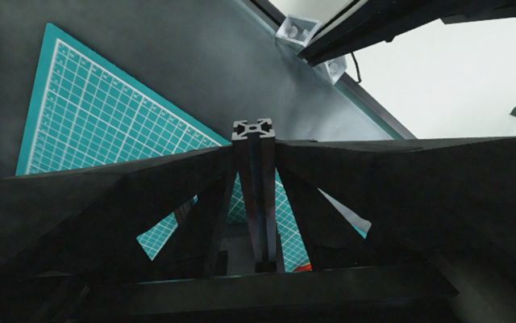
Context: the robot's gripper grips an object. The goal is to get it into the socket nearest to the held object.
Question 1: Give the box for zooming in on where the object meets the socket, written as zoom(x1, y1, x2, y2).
zoom(210, 190, 310, 290)
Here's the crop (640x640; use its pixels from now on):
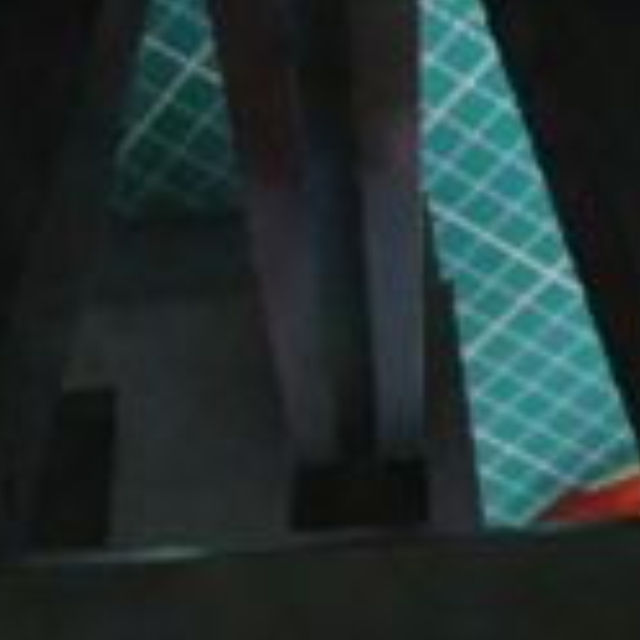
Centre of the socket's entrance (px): [354, 445]
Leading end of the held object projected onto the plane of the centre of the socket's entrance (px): [354, 400]
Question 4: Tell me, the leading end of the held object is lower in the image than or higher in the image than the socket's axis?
Higher
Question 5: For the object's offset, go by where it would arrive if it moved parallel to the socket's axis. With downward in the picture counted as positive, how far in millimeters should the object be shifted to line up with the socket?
+6.4 mm
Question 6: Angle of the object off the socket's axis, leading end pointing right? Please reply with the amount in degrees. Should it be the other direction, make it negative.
0
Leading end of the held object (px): [353, 393]
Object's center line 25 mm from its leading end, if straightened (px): [346, 350]
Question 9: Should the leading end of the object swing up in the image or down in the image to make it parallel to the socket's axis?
Up
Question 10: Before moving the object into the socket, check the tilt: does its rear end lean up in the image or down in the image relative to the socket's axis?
Up
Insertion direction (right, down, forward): [0.07, 0.66, 0.75]
